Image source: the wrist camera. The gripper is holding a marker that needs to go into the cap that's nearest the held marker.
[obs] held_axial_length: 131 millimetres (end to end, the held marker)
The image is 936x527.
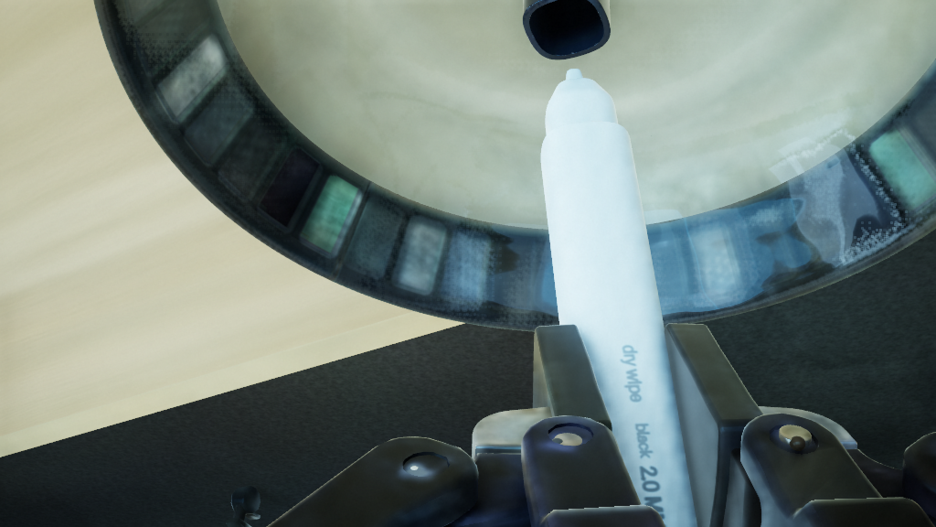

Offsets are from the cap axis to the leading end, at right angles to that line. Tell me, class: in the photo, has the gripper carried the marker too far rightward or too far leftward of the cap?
It has carried it too far rightward.

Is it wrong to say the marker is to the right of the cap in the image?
No

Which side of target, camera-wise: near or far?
Far.

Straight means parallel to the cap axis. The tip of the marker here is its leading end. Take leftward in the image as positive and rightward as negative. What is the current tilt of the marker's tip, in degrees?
5°

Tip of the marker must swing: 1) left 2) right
2

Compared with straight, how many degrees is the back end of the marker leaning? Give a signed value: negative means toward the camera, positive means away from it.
-2°

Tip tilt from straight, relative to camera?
2° away from the camera.

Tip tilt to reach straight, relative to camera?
2° toward the camera.
